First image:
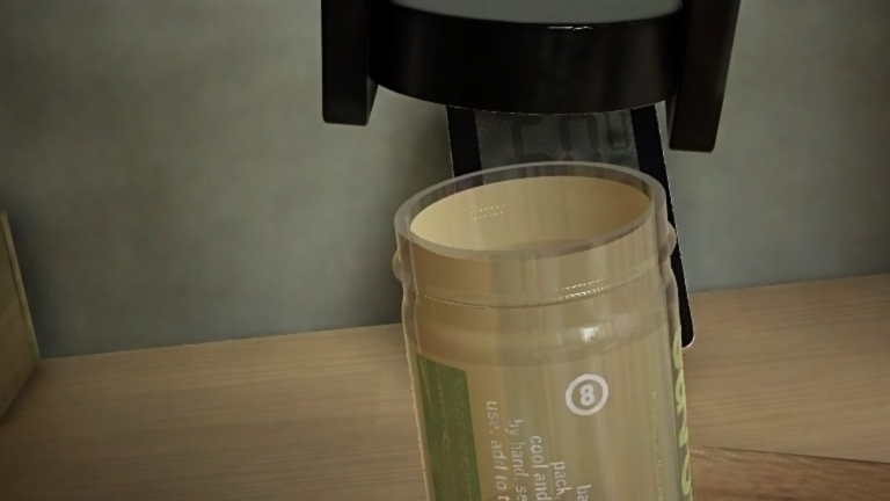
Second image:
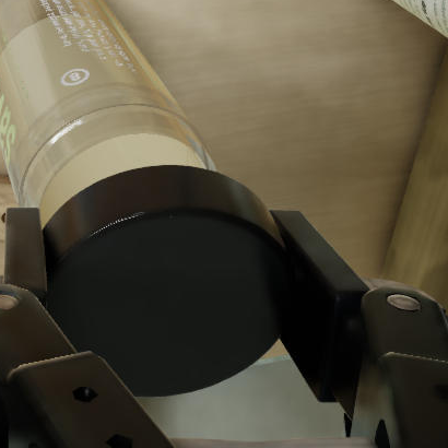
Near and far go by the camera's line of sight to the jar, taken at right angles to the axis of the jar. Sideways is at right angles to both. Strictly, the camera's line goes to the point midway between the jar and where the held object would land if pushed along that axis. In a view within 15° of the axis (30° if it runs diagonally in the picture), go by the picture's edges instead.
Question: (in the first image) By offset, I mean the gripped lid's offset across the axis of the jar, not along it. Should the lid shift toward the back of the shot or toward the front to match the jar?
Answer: Toward the back
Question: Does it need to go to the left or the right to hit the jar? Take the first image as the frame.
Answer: left
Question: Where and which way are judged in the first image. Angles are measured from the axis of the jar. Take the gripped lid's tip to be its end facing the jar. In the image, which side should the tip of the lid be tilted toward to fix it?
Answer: Right
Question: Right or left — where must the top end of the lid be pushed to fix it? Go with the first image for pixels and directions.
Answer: It must be pushed to the left.
